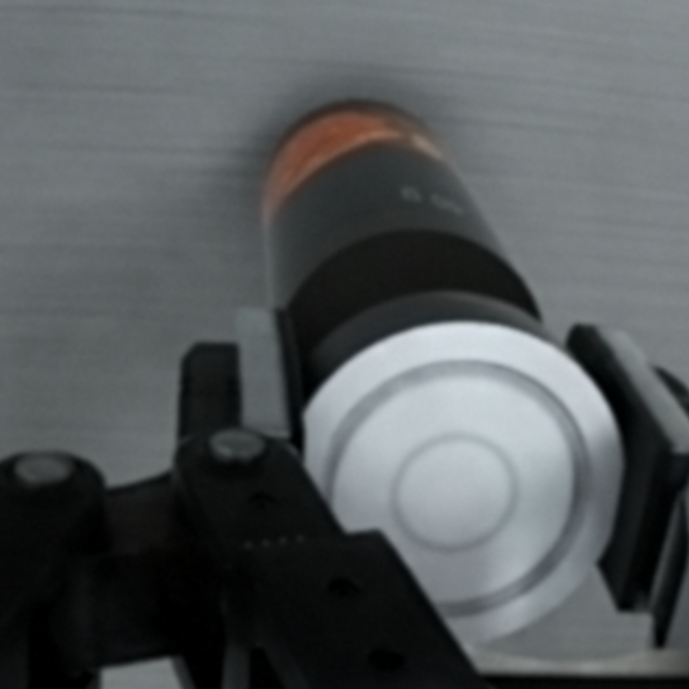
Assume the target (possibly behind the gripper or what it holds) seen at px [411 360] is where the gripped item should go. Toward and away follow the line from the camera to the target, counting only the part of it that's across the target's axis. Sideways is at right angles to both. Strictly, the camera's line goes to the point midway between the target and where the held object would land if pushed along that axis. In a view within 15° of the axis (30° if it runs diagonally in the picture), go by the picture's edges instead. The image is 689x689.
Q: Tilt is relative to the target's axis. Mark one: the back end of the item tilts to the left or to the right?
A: right
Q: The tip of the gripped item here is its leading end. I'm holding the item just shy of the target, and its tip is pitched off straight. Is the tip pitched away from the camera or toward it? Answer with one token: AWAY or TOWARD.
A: AWAY
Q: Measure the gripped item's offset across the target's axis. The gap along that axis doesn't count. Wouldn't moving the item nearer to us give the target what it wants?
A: No
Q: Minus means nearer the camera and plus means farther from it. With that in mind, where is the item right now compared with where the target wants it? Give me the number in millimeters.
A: -2.6 mm
